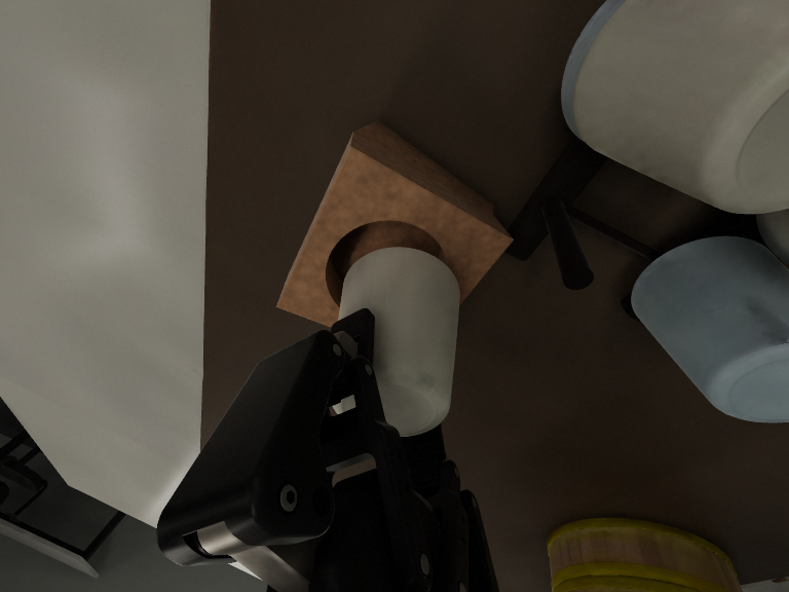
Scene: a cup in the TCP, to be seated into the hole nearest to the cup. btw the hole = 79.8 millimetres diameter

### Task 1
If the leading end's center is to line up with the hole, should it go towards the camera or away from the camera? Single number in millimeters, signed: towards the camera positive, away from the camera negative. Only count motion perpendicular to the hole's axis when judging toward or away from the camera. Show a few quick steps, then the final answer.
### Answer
Leading end at [400, 296], hole at [387, 278]
Gap along the axis ≈ 7.1 mm
Pushed straight in, it lands at [399, 290]
Its miss has a component of 13.4 px away from the camera
Scale that way ≈ 1.27 px/mm
Offset = 13.4 / 1.27 = 10.6 mm
Answer: 10.6
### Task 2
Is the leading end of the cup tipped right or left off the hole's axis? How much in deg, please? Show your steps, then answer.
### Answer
Leading end at [400, 296]
50 mm back along its center line: [394, 356]
If it were straight, that would be at [408, 350]
The difference has a component of 14.5 px left
At about 1.86 px/mm, that's 14.5 / 1.86 = 7.8 mm
Its rear end leans asin(7.8 / 50) = 9° that way, so its leading end points right
Answer: 9° right
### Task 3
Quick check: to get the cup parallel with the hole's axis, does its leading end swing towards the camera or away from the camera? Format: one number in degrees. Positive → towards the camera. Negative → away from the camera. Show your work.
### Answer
Leading end at [400, 296]
50 mm back along its center line: [394, 356]
If it were straight, that would be at [408, 350]
The difference has a component of 5.4 px away from the camera
At about 1.34 px/mm, that's 5.4 / 1.34 = 4.0 mm
Its rear end leans asin(4.0 / 50) = 5° that way, so its leading end points towards the camera
Answer: -5
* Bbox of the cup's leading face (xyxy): [343, 247, 459, 336]
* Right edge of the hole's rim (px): [448, 271]
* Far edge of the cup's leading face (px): [405, 336]
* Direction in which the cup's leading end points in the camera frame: [0.09, -0.65, 0.76]
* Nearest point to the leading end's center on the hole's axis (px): [387, 284]
